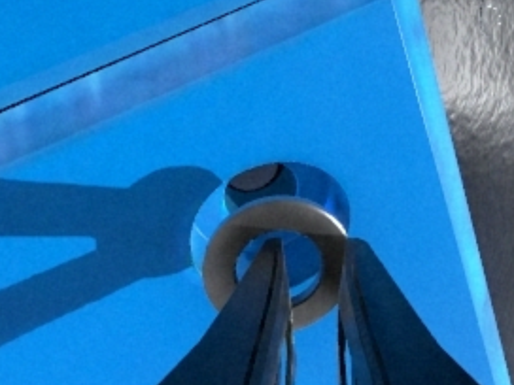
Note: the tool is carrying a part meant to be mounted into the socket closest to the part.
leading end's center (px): [278, 262]
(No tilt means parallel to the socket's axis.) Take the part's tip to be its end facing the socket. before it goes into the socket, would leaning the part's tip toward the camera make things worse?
no
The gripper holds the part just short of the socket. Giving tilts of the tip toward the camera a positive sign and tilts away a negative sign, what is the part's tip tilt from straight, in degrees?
-10°
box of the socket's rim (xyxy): [190, 162, 349, 295]
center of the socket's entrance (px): [273, 232]
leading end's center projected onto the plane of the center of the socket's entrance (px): [261, 203]
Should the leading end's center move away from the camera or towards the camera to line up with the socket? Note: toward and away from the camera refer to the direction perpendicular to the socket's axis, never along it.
away
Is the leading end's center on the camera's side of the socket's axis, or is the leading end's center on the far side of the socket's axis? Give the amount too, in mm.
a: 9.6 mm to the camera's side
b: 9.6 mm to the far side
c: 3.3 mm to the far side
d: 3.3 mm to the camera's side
a
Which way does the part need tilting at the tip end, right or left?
Left
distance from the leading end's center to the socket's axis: 9.6 mm
